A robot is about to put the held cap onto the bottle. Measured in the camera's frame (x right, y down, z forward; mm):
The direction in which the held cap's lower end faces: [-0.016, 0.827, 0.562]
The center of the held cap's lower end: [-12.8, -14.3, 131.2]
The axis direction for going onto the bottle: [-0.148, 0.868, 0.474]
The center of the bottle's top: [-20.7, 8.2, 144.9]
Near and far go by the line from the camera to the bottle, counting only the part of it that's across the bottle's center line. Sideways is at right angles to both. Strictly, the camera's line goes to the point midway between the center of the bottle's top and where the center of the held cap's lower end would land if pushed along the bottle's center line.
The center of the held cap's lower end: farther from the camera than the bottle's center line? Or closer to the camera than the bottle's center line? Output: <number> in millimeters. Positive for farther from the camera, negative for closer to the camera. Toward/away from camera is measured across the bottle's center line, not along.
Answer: -1.5

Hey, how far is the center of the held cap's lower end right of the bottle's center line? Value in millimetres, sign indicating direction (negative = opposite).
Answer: 3.8

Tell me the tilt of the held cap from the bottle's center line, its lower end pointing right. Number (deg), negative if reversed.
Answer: 7.9

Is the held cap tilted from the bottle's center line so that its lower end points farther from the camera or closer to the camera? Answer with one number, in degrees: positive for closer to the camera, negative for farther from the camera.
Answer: -5.1
